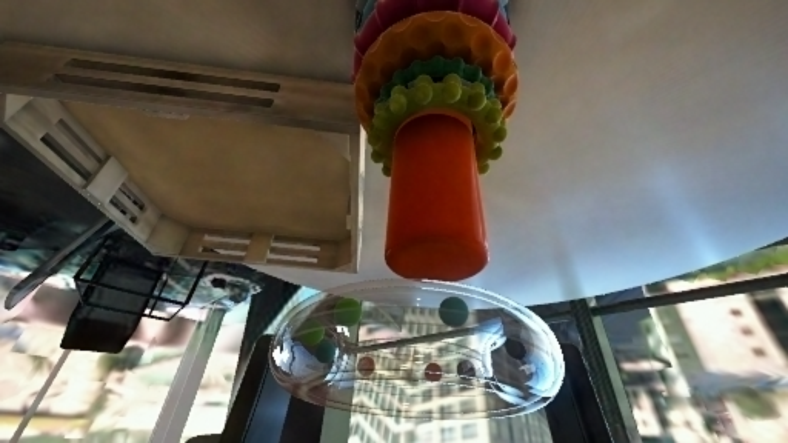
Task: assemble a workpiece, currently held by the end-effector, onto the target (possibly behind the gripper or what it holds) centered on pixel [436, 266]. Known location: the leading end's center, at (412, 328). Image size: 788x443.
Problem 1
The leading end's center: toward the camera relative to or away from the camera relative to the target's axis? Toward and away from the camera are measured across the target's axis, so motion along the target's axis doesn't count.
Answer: Toward
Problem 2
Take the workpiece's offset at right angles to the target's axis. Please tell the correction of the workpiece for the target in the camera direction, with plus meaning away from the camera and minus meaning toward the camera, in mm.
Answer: +4.5 mm
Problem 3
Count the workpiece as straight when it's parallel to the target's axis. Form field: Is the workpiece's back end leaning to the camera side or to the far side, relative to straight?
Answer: The back end leans 5° to the camera side.
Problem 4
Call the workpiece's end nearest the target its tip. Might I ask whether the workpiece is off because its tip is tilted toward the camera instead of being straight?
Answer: No
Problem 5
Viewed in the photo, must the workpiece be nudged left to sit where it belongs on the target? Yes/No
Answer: No
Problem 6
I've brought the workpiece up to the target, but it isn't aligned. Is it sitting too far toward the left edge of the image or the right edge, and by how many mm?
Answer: The left edge, 8.4 mm
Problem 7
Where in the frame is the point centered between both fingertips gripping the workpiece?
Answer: (412, 315)
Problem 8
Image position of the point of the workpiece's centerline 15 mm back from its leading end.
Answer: (411, 378)
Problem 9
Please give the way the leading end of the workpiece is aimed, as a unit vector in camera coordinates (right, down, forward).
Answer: [0.06, -0.78, 0.62]
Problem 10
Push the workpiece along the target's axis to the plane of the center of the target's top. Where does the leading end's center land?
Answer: (413, 261)
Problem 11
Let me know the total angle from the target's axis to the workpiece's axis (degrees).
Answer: 5
